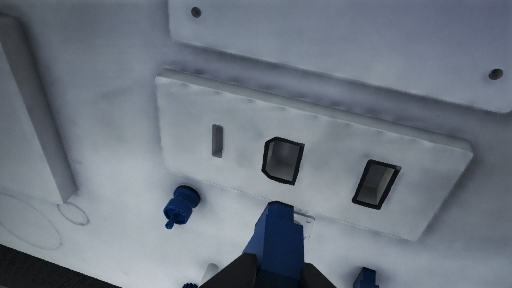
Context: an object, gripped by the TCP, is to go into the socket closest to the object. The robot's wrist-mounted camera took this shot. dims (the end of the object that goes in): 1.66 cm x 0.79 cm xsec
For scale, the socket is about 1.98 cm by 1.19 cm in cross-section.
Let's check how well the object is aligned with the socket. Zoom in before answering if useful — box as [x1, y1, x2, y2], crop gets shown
[140, 28, 400, 288]
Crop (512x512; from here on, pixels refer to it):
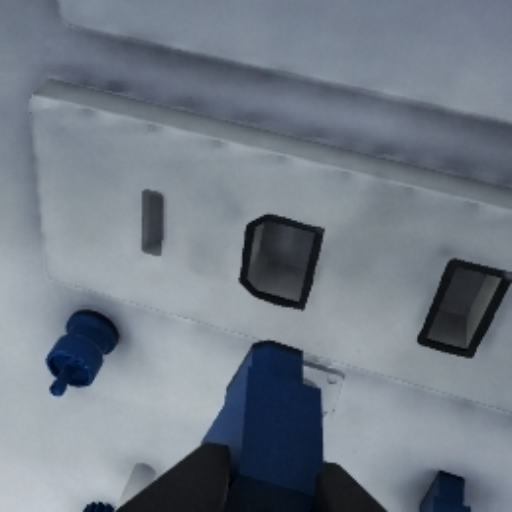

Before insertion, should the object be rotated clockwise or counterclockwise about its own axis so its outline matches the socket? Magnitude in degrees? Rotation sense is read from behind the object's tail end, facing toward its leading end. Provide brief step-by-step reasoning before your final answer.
Across its leading end, its midline runs from (239, 366) to (282, 380)
Matched to the socket, that would run from (237, 370) to (284, 376)
So it's rolled about 15° clockwise
Final answer: counterclockwise, 15°

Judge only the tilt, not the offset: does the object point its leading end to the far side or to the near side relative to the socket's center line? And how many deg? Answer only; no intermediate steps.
far side, 2°

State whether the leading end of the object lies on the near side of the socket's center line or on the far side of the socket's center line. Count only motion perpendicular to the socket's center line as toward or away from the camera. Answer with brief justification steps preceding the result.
Leading end at (261, 373), socket at (278, 262)
Gap along the axis ≈ 29.1 mm
Pushed straight in, it lands at (296, 265)
Its miss has a component of 3.5 px to the near side
Scale that way ≈ 3.7 px/mm
Offset = 3.5 / 3.7 = 0.9 mm
Final answer: near side

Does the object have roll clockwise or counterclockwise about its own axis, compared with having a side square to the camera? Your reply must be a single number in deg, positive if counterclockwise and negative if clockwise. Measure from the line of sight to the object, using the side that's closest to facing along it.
-20

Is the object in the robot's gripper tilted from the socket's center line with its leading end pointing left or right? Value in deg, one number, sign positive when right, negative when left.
-11

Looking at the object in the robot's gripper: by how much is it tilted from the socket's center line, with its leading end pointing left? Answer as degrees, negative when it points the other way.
+11
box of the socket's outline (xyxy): [244, 217, 315, 304]
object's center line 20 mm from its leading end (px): (254, 480)
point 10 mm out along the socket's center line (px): (266, 295)
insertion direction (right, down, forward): [0.28, -0.59, 0.76]
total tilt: 12°
